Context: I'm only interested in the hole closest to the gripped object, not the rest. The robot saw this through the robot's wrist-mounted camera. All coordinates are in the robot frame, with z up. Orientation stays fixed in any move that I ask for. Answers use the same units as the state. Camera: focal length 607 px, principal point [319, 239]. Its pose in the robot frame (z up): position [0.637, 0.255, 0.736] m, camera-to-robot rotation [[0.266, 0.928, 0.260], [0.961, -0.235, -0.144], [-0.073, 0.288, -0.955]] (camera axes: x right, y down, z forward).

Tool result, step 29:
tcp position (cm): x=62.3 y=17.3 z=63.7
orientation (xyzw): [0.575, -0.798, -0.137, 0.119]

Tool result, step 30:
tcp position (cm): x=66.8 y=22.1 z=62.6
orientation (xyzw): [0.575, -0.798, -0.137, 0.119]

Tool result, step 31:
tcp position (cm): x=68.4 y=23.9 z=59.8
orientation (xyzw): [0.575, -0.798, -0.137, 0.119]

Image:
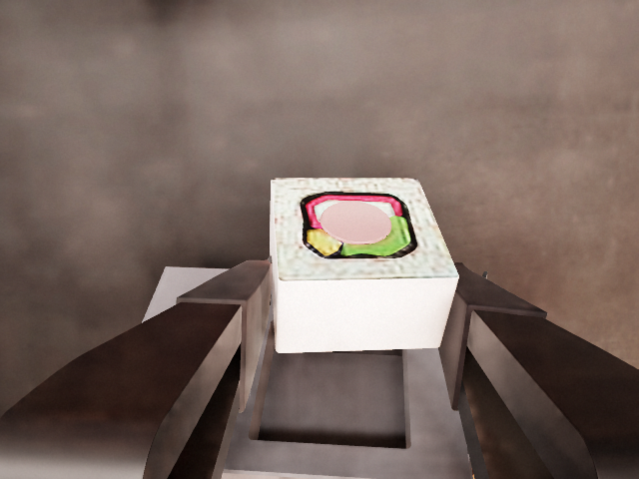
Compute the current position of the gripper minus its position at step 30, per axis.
x=1.6 y=1.8 z=-2.8

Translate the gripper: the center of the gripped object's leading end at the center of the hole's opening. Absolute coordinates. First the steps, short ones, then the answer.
Now at x=68.4 y=23.9 z=59.8
Move by x=2.4 y=-1.0 z=-0.5
x: 68.4 + 2.4 = 70.8
y: 23.9 - 1.0 = 22.9
z: 59.8 - 0.5 = 59.3
=> x=70.8 y=22.9 z=59.3
